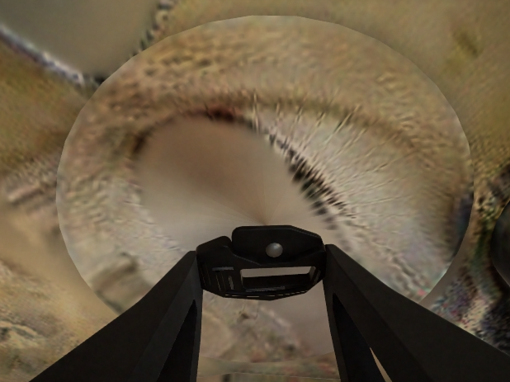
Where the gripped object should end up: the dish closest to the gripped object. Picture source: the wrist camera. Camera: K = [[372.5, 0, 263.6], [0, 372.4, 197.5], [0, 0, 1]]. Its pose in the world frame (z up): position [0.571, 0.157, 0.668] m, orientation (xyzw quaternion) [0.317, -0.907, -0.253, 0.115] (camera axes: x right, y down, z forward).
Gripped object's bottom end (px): [261, 259]
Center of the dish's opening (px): [265, 238]
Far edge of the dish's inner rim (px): [272, 354]
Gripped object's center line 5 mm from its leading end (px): [262, 270]
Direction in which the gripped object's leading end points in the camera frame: [-0.05, -0.54, 0.84]
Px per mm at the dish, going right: 2.8
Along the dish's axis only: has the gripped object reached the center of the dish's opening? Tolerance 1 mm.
No
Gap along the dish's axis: 18.2 mm
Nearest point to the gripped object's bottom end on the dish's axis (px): [267, 274]
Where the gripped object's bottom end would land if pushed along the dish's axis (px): [259, 224]
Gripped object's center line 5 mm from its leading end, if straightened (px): [262, 270]
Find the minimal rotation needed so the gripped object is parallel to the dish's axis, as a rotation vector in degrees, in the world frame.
[0, 0, 0]
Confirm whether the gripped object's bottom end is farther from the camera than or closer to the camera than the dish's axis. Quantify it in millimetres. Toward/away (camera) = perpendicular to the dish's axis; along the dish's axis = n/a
6.5 mm closer
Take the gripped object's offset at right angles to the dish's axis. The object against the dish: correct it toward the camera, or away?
away
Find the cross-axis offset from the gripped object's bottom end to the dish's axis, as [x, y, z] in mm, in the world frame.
[-5.5, 3.8, 0.0]
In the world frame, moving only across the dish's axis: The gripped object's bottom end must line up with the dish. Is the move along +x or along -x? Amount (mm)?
5.5 mm -x
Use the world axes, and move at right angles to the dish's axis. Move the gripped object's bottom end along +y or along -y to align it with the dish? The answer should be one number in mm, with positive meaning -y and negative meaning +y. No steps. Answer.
-3.8
